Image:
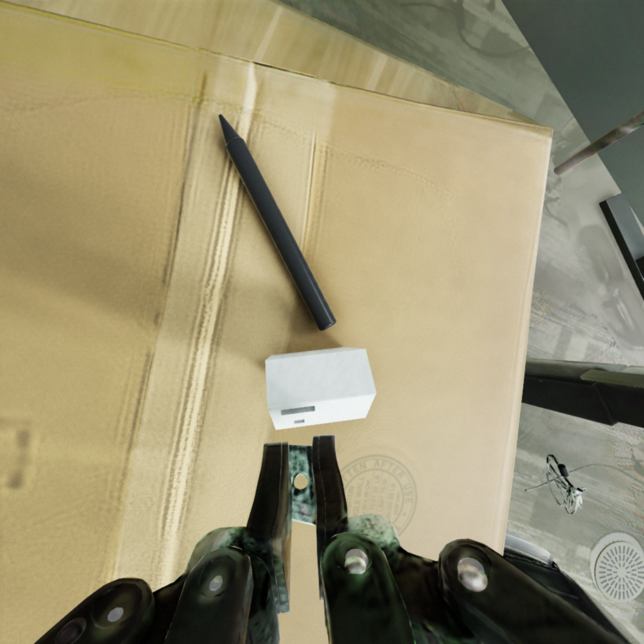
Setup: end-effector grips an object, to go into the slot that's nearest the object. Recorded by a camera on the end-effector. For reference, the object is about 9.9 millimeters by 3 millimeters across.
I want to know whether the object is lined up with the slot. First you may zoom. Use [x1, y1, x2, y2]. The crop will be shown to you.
[190, 330, 400, 540]
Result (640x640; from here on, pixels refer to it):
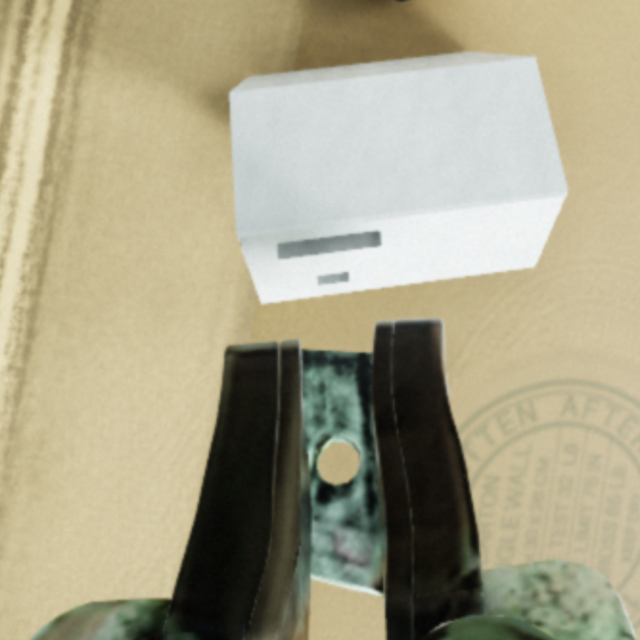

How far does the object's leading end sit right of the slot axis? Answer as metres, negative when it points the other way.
-0.0005

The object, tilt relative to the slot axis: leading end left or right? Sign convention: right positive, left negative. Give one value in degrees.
4

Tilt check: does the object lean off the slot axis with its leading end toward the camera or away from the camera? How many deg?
away, 5°

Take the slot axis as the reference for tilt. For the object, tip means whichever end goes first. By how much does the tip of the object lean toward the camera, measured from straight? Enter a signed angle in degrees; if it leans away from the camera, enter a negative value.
-5°

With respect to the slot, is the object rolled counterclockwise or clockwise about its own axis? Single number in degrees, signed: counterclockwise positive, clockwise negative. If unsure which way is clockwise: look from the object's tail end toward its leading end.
1

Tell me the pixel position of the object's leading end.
(335, 347)

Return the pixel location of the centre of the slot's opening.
(328, 245)

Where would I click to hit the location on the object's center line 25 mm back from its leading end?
(344, 594)

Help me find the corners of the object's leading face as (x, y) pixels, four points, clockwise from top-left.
(292, 347), (376, 340), (376, 348), (294, 355)

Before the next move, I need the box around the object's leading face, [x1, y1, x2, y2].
[292, 340, 376, 355]

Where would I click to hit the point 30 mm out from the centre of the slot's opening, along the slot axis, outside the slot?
(356, 518)

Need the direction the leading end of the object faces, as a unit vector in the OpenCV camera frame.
[-0.08, -0.78, 0.62]

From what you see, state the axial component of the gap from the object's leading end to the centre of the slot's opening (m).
0.0118 m

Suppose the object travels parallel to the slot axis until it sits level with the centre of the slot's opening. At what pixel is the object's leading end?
(325, 250)

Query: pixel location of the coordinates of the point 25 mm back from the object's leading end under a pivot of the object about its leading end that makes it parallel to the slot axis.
(359, 594)

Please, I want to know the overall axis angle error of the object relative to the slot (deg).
6°
